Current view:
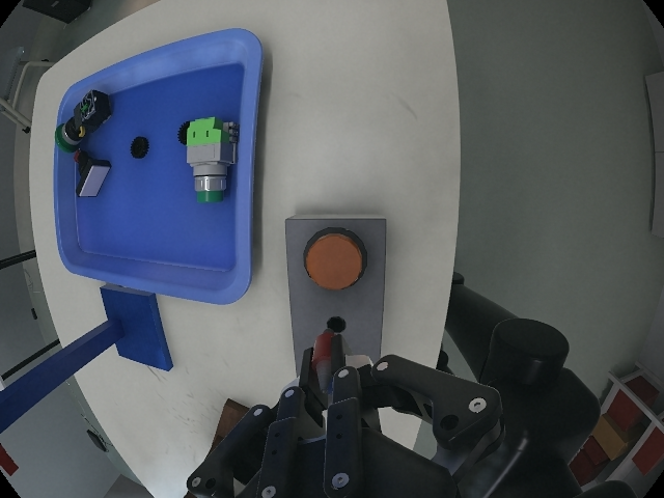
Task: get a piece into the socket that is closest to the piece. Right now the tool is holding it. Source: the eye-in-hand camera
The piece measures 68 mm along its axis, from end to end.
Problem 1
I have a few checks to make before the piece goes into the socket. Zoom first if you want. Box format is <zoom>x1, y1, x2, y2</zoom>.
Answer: <zoom>280, 270, 390, 380</zoom>
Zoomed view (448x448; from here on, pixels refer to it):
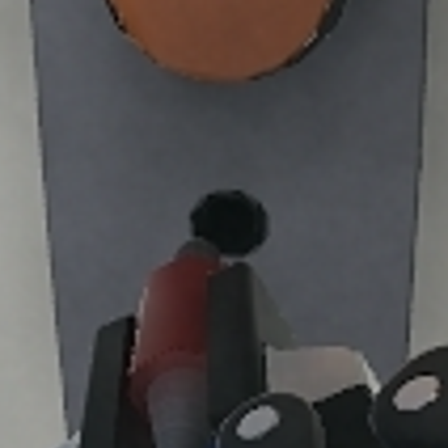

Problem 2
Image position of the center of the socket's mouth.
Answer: (228, 225)

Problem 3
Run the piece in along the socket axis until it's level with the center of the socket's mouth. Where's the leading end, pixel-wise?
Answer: (206, 210)

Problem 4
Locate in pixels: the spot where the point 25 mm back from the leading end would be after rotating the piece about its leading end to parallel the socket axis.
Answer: (182, 329)

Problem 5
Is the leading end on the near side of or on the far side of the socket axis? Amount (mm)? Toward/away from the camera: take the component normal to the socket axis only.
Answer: Near side, 2 mm

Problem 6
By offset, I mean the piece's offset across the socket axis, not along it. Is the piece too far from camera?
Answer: No

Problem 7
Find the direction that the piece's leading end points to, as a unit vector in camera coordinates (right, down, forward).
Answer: [0.03, -0.17, 0.98]

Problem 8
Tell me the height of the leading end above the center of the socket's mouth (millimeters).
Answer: 15 mm

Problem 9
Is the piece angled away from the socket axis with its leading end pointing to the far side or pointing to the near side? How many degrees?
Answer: Far side, 3.3 deg

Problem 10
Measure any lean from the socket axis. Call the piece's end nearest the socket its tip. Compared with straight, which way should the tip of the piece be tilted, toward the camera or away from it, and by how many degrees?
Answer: Toward the camera, 3.3°

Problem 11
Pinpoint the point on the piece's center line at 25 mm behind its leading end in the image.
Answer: (192, 322)

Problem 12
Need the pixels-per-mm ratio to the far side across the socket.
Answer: 4.7

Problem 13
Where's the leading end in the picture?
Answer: (198, 249)
